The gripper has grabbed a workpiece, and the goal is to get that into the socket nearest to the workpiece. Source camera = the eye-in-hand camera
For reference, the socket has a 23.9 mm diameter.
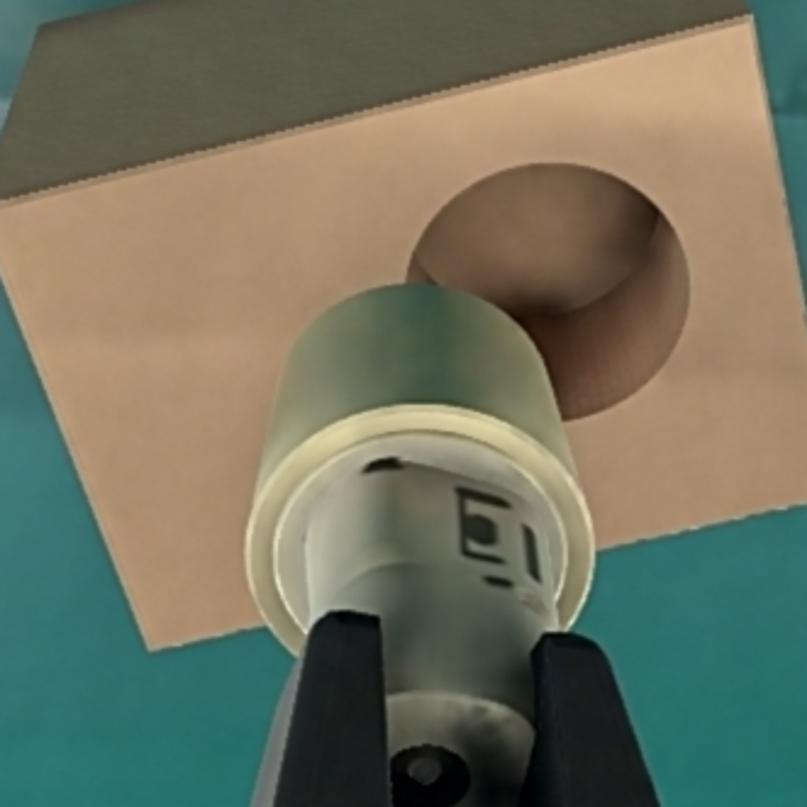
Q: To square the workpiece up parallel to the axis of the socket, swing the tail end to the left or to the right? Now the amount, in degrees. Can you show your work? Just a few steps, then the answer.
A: Leading end at (413, 406)
30 mm back along its center line: (425, 660)
If it were straight, that would be at (425, 656)
The difference has a component of 0.8 px to the left
At about 16.84 px/mm, that's 0.8 / 16.84 = 0.0 mm
Its tail end leans asin(0.0 / 30) = 0° that way
=> 0 deg
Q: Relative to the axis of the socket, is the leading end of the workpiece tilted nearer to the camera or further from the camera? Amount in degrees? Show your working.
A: If it were straight, the workpiece would be seen about 30° from end-on
It's seen about 30° from end-on
Its tail end leans 30 - 30 = 0°
=> 0 deg
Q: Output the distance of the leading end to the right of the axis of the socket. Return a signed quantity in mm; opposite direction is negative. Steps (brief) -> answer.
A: Leading end at (413, 406), socket at (547, 297)
Gap along the axis ≈ 25.5 mm
Pushed straight in, it lands at (405, 251)
Its miss has a component of 135.5 px to the left
Scale that way ≈ 12.25 px/mm
Offset = 135.5 / 12.25 = 11.1 mm
=> -11.1
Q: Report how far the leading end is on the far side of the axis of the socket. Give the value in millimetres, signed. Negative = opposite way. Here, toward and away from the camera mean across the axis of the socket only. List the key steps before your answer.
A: Leading end at (413, 406), socket at (547, 297)
Gap along the axis ≈ 25.5 mm
Pushed straight in, it lands at (405, 251)
Its miss has a component of 61.8 px nearer to the camera
Scale that way ≈ 11.02 px/mm
Offset = 61.8 / 11.02 = 5.6 mm
=> -5.6
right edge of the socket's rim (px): (692, 281)
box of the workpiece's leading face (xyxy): [274, 280, 551, 524]
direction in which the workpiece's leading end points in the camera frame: [-0.03, -0.53, 0.85]
